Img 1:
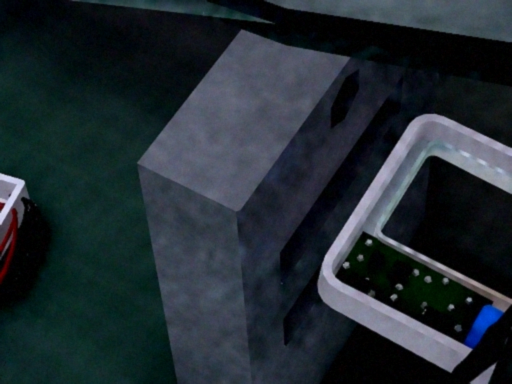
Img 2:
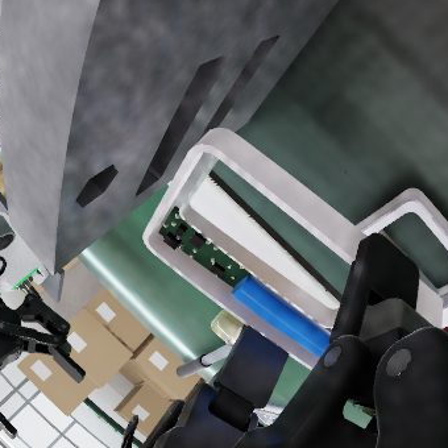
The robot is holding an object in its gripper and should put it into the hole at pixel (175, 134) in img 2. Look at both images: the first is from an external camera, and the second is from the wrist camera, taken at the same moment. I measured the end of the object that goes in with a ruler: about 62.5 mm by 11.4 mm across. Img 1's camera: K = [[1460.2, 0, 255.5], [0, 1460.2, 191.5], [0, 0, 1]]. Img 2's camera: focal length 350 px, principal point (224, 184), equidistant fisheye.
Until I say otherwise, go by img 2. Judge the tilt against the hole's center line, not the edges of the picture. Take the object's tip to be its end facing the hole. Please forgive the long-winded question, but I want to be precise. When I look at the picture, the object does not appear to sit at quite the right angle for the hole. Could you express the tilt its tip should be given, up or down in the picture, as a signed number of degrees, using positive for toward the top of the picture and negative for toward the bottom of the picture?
+6.4°

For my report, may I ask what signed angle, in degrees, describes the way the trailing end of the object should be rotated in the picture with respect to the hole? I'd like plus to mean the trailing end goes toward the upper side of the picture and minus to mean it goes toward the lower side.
-6.4°

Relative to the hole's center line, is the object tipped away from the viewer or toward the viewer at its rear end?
Away

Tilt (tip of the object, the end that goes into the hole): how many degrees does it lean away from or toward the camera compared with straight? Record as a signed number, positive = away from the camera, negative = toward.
-3.7°

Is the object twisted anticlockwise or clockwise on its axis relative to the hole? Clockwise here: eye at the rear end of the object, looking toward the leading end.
Clockwise
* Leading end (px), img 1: (365, 198)
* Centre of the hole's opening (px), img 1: (343, 178)
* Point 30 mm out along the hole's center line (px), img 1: (440, 223)
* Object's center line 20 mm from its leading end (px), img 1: (433, 233)
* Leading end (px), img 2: (170, 189)
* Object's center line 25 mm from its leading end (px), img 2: (230, 234)
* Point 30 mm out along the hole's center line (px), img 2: (239, 195)
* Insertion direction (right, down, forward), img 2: [-0.73, -0.68, 0.07]
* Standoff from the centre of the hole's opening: 11.9 mm
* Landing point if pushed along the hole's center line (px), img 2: (146, 165)
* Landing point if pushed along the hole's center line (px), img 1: (326, 180)

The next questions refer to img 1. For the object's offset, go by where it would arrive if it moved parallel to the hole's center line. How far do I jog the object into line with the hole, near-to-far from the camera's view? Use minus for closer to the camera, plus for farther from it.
+14.2 mm
